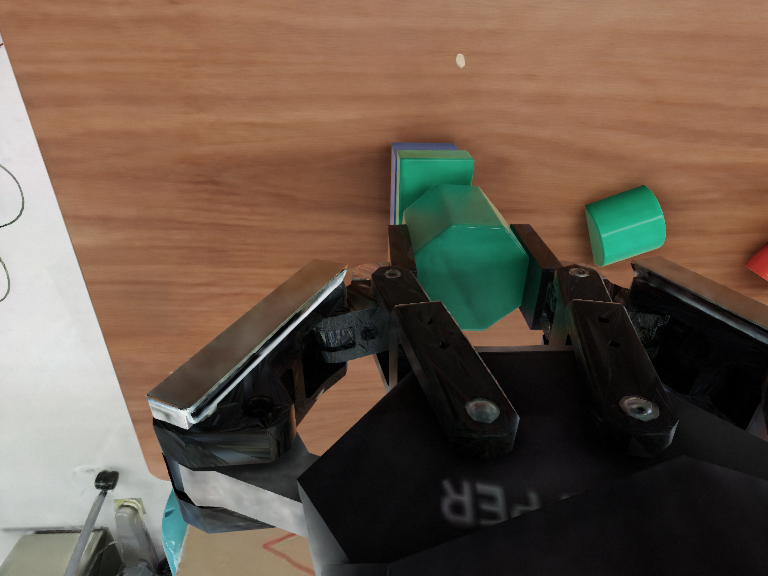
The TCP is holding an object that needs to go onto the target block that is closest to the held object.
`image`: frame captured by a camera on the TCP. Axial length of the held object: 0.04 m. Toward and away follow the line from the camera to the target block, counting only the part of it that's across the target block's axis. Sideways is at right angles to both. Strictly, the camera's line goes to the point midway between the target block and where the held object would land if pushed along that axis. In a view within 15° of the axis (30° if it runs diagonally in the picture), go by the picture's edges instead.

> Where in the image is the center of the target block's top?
(432, 233)
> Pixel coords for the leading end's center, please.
(450, 231)
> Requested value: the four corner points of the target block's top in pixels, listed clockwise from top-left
(399, 158), (475, 158), (460, 297), (395, 298)
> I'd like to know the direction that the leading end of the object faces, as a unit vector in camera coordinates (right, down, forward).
[-0.02, -0.50, 0.87]
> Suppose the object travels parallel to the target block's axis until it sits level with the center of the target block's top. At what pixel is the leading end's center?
(448, 226)
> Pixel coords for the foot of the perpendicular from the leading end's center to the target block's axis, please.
(434, 239)
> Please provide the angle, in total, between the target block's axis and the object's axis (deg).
1
